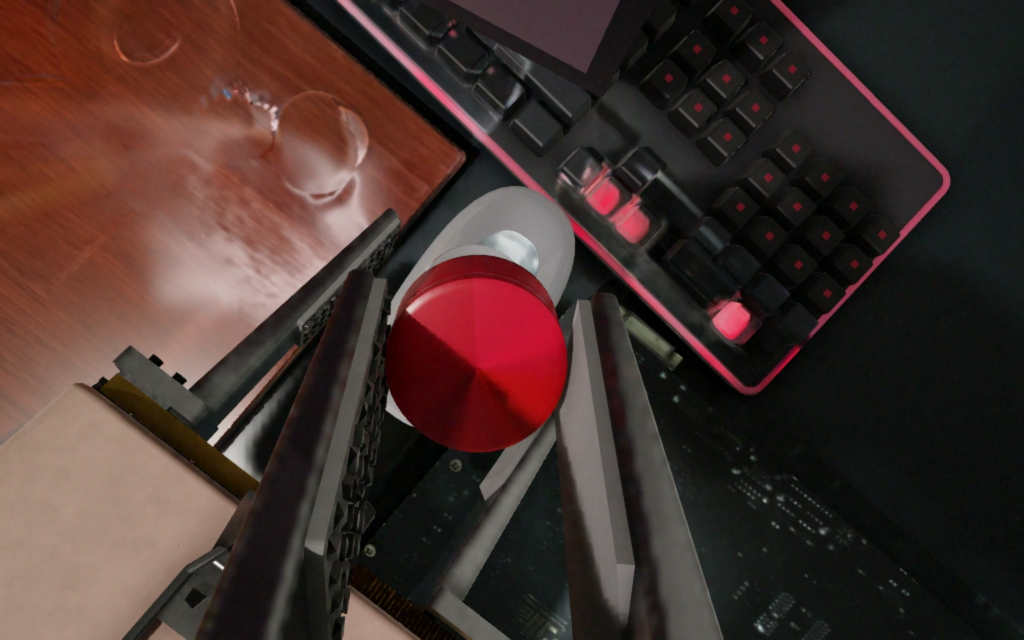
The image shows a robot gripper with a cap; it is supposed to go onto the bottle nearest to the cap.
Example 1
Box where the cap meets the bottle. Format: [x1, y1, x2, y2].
[310, 200, 590, 480]
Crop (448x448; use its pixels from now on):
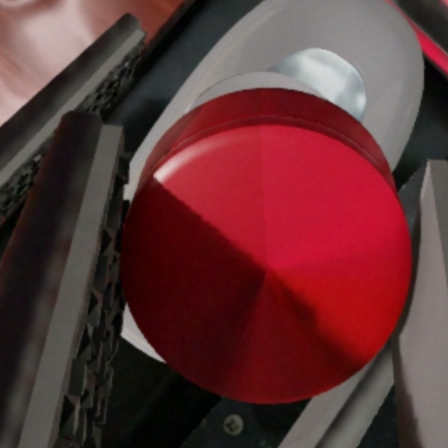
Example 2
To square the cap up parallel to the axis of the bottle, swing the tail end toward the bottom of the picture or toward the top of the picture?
Up
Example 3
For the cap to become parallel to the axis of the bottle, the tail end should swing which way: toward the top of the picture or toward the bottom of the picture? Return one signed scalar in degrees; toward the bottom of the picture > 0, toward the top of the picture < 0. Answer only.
-16
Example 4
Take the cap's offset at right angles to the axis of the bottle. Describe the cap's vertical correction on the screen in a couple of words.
Move it up
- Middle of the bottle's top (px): (262, 161)
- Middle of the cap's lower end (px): (268, 217)
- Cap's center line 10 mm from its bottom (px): (267, 245)
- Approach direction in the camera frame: [-0.06, 0.01, 1.00]
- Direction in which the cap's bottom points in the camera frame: [-0.05, -0.27, 0.96]
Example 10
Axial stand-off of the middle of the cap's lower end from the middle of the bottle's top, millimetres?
Hard to tell when looking along the axis: about 24 to 40 mm. A side view would help.
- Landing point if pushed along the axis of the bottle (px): (265, 214)
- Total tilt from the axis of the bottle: 16 deg
